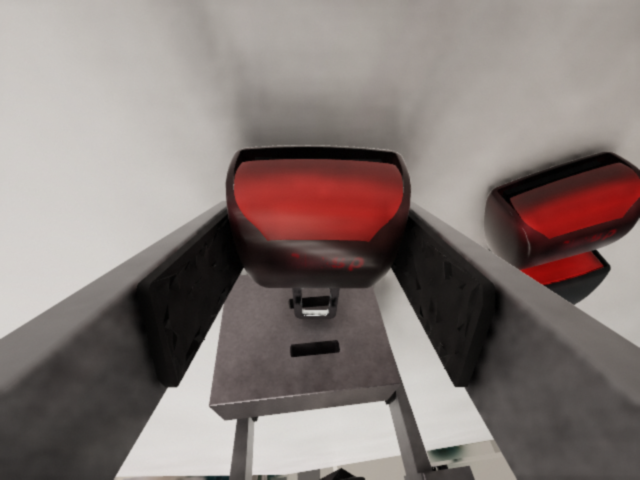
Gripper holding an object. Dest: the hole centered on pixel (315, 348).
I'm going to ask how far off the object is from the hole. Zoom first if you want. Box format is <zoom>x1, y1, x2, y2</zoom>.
<zoom>170, 190, 380, 400</zoom>
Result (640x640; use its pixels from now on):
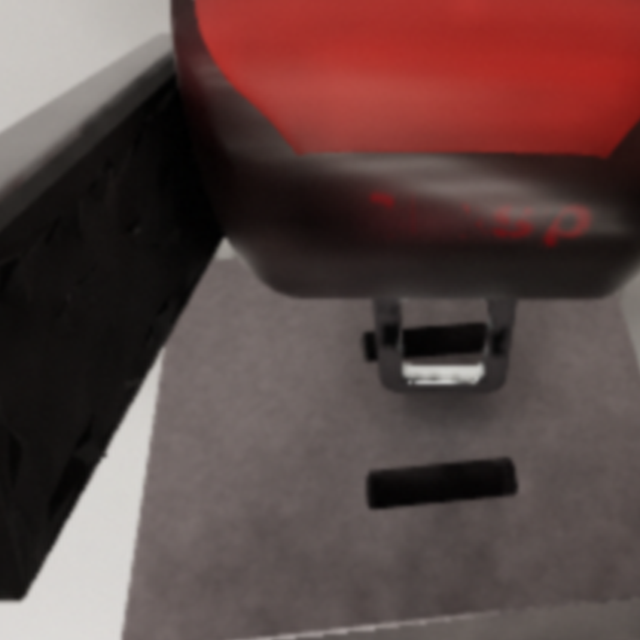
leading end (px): (442, 387)
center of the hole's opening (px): (441, 482)
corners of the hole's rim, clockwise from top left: (365, 471), (512, 456), (519, 494), (367, 510)
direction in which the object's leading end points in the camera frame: [-0.03, 0.68, 0.73]
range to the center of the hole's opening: 13.8 cm
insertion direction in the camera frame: [-0.03, 0.69, 0.73]
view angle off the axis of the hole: 21°
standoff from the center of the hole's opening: 3.2 mm
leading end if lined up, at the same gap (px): (442, 474)
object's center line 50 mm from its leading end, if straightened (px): (451, 190)
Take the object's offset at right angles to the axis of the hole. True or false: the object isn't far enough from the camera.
False
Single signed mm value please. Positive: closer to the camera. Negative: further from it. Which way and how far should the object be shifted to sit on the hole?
14.5
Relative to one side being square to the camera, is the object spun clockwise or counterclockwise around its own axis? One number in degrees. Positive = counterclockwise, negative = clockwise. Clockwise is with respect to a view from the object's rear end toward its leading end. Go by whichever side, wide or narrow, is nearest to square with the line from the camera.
1
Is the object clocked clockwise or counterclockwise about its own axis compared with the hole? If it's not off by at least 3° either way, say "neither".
clockwise
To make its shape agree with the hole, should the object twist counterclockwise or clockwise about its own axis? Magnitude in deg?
counterclockwise, 6°
